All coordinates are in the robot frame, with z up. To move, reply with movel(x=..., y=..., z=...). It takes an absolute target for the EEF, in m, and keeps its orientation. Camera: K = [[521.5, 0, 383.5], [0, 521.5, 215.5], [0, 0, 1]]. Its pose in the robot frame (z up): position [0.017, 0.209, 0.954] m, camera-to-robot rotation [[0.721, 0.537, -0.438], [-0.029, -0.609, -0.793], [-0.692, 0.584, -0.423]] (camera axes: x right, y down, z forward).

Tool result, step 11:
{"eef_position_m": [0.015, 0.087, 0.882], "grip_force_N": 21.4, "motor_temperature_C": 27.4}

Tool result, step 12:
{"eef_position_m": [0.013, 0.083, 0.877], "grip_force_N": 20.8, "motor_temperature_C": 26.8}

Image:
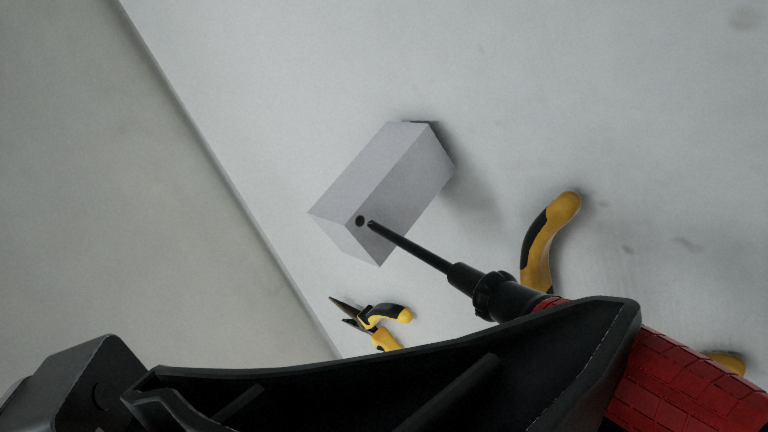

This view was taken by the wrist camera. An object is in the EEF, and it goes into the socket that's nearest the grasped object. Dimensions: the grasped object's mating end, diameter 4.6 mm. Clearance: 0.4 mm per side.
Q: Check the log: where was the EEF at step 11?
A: [0.015, 0.087, 0.882]
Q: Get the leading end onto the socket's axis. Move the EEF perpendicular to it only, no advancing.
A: movel(x=0.014, y=0.081, z=0.875)
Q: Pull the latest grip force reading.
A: 20.8 N
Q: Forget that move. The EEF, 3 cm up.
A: movel(x=0.013, y=0.083, z=0.907)
